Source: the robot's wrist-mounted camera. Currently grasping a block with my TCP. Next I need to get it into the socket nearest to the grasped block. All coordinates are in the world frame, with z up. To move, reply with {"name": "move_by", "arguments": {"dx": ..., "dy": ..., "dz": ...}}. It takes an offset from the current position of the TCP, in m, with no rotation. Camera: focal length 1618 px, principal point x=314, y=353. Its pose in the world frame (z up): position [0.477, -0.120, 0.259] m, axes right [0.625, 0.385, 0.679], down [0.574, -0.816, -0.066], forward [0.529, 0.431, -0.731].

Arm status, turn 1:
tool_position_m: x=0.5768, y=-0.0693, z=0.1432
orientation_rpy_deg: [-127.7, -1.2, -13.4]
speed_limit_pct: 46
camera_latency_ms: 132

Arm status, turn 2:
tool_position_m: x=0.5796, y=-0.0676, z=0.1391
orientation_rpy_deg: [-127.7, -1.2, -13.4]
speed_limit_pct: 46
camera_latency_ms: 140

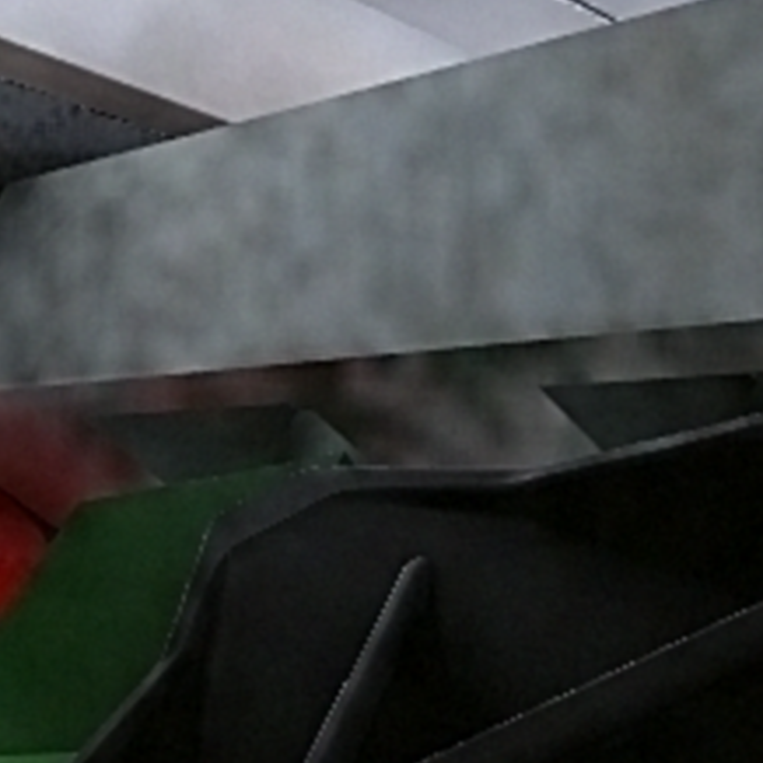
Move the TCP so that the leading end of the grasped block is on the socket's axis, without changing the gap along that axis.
{"name": "move_by", "arguments": {"dx": 0.0095, "dy": 0.0000, "dz": -0.0203}}
